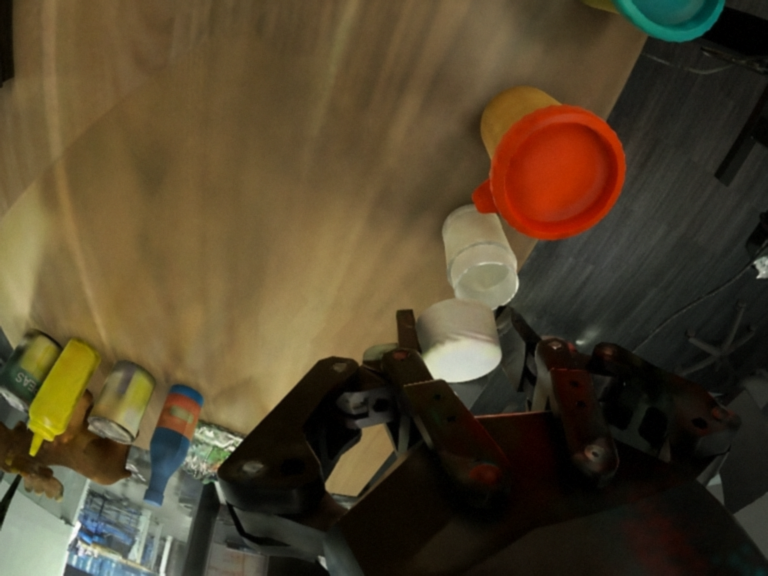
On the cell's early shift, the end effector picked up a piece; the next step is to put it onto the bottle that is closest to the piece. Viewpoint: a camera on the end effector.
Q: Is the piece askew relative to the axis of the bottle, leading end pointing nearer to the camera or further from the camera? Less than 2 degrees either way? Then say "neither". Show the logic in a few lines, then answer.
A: If it were straight, the piece would be seen about 48° from end-on
It's seen about 55° from end-on
Its back end leans 55 - 48 = 7° further from the camera, so its leading end points nearer to the camera
=> nearer

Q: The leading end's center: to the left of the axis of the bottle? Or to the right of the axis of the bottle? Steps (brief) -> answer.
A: Leading end at (455, 322), bottle at (486, 288)
Gap along the axis ≈ 17.7 mm
Pushed straight on, it lands at (451, 293)
Its miss has a component of 36.2 px to the left
Scale that way ≈ 2.23 px/mm
Offset = 36.2 / 2.23 = 16.2 mm
=> left

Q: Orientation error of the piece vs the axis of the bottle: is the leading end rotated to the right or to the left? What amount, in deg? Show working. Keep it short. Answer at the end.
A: Leading end at (455, 322)
20 mm back along its center line: (461, 364)
If it were straight, that would be at (459, 361)
The difference has a component of 1.1 px to the right
At about 2.6 px/mm, that's 1.1 / 2.6 = 0.4 mm
Its back end leans asin(0.4 / 20) = 1° that way, so its leading end points to the left
=> 1 degree left
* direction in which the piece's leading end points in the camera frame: [-0.03, -0.76, 0.65]
